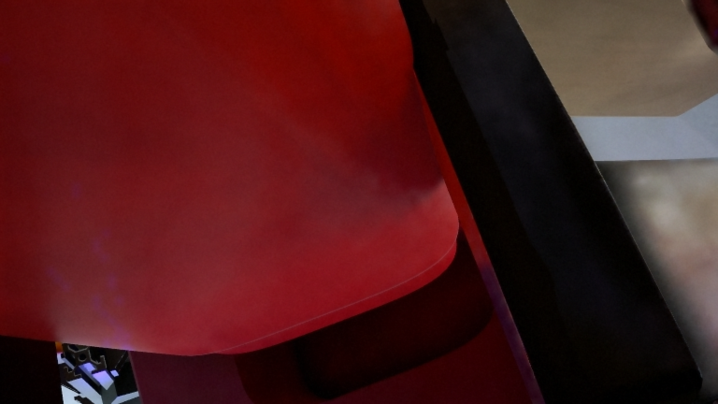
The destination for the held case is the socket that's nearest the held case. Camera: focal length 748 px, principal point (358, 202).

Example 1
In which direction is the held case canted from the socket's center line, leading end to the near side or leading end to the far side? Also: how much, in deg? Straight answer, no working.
6 deg to the far side

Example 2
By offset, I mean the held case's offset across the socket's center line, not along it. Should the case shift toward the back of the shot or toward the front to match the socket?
Toward the front

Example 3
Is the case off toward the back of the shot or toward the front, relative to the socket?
Toward the back

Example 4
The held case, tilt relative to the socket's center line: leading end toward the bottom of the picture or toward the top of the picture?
Down
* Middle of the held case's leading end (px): (315, 259)
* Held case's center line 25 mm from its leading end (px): (268, 223)
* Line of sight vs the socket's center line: 17 deg
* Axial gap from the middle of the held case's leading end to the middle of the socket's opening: 10.3 mm
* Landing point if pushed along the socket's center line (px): (337, 266)
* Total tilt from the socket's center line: 8 deg
